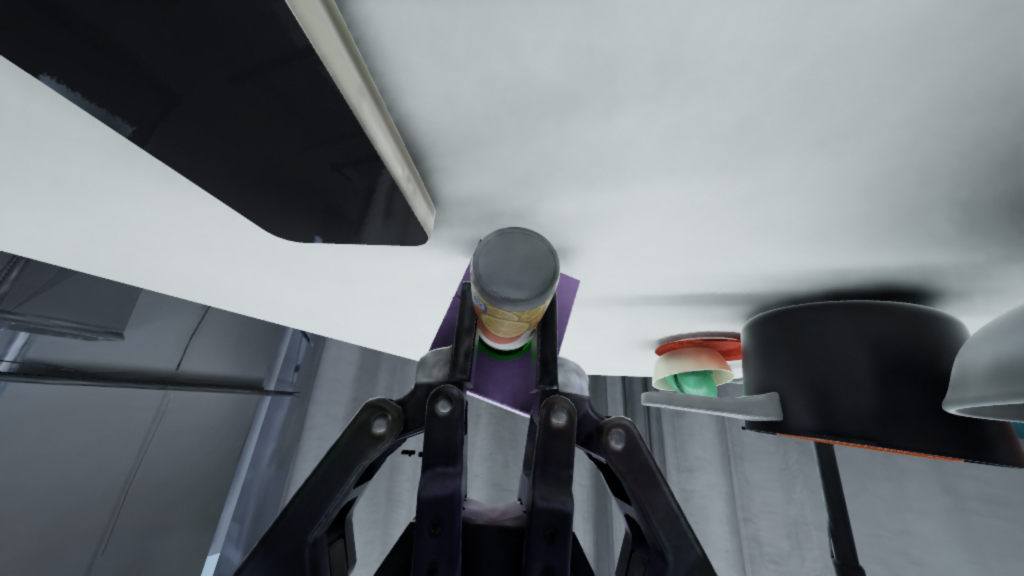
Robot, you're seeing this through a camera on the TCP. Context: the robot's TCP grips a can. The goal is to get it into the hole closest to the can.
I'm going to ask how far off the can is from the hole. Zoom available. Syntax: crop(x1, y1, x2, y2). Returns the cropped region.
crop(420, 200, 570, 350)
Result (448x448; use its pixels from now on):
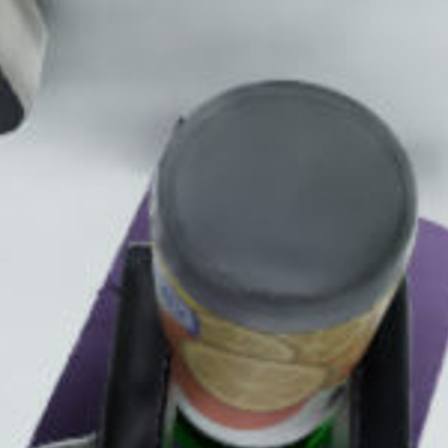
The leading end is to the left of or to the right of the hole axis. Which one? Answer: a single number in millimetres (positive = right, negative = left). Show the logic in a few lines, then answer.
Leading end at [256, 360], hole at [253, 370]
Gap along the axis ≈ 6.4 mm
Pushed straight in, it lands at [249, 370]
Its miss has a component of 4.7 px left
Scale that way ≈ 6.39 px/mm
Offset = 4.7 / 6.39 = 0.7 mm
Answer: -0.7
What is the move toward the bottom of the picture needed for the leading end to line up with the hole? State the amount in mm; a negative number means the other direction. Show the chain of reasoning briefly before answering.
Leading end at [256, 360], hole at [253, 370]
Gap along the axis ≈ 6.4 mm
Pushed straight in, it lands at [249, 370]
Its miss has a component of 0.4 px toward the bottom of the picture
Scale that way ≈ 6.34 px/mm
Offset = 0.4 / 6.34 = 0.1 mm
Answer: -0.1
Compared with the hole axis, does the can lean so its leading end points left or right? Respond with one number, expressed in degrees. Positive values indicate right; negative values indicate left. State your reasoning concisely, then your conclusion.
Leading end at [256, 360]
50 mm back along its center line: [288, 189]
If it were straight, that would be at [342, 238]
The difference has a component of 51.5 px left
At about 9.86 px/mm, that's 51.5 / 9.86 = 5.2 mm
Its rear end leans asin(5.2 / 50) = 6° that way, so its leading end points right
Answer: +6
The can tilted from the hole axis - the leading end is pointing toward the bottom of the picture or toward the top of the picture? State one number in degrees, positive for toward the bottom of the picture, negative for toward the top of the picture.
+6
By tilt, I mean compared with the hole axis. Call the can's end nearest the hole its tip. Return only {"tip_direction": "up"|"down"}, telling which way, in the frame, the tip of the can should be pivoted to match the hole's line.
{"tip_direction": "up"}
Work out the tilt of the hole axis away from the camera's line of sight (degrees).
16
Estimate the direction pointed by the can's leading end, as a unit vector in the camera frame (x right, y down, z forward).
[-0.08, 0.44, 0.90]
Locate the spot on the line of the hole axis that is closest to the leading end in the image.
[261, 360]
